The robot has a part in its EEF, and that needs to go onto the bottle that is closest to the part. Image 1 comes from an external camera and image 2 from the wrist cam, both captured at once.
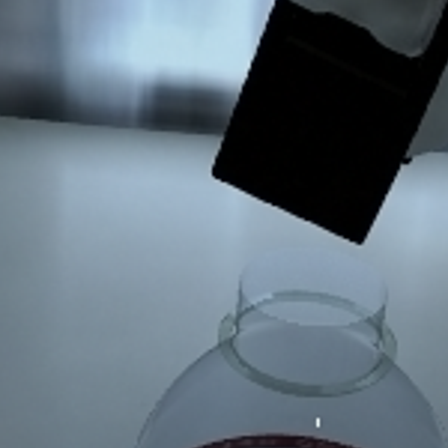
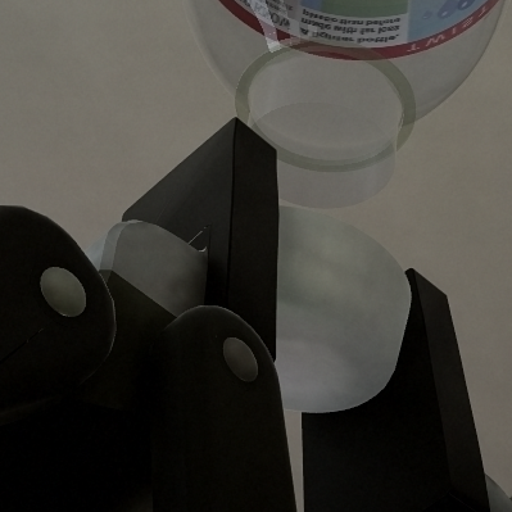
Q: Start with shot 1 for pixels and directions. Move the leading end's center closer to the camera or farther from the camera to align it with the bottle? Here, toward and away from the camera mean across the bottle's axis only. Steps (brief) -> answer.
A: Shot 1: leading end at (355, 129), bottle at (313, 284)
Shot 2: leading end at (301, 277), bottle at (319, 157)
Let g be the gap along the axis, d the offset away from shot 1's camera, and s the offset to the right in shot 1
s ≈ 3.5 mm
In shot 1 it looks 22.3 mm out along the axis: 0.85 g + 0.53 d - 0.01 s = 22.3
In shot 2 it looks -0.3 mm across the axis (right is positive): -0.88 d + 0.47 s = -0.3
Solving: g = 24.9 mm, d = 2.2 mm
Answer: Closer
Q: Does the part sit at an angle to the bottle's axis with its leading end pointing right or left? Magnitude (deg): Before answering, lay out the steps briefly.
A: Leading end at (355, 129)
10 mm back along its center line: (357, 61)
If it were straight, that would be at (363, 63)
The difference has a component of 7.0 px left
At about 7.23 px/mm, that's 7.0 / 7.23 = 1.0 mm
Its tail end leans asin(1.0 / 10) = 6° that way, so its leading end points right
Answer: Right, 6 deg
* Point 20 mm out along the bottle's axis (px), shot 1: (326, 164)
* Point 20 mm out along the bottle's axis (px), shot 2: (305, 266)
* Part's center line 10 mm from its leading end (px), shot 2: (281, 344)
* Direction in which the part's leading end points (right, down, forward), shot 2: [0.19, -0.68, 0.71]
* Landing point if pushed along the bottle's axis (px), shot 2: (319, 137)
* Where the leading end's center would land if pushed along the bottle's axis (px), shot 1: (337, 279)
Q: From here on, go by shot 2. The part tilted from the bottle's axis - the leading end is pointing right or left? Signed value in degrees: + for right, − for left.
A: 7
